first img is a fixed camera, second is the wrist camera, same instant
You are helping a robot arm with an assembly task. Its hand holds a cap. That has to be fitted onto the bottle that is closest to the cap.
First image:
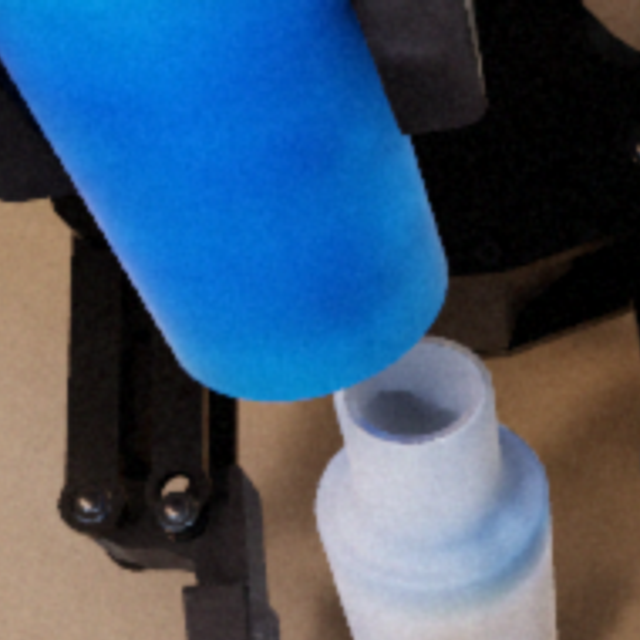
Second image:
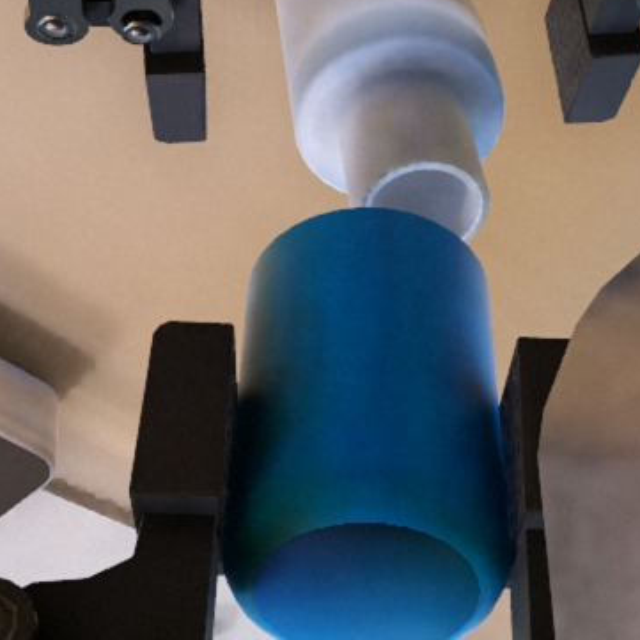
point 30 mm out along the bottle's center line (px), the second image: (467, 406)
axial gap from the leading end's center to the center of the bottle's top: 14 mm
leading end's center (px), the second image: (368, 299)
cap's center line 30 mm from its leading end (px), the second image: (366, 525)
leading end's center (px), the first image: (307, 295)
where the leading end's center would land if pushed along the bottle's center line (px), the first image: (335, 400)
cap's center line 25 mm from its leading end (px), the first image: (195, 37)
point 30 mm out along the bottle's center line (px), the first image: (366, 130)
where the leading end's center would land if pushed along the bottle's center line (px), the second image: (352, 215)

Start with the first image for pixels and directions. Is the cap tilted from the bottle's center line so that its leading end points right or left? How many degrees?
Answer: right, 7.3°

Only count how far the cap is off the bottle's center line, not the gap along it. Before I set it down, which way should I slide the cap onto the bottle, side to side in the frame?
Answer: Right

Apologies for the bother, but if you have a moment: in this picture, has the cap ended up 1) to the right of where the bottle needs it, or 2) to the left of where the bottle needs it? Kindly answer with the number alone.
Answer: 2
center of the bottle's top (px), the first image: (414, 391)
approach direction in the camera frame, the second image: [-0.11, -0.65, 0.75]
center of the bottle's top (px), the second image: (421, 209)
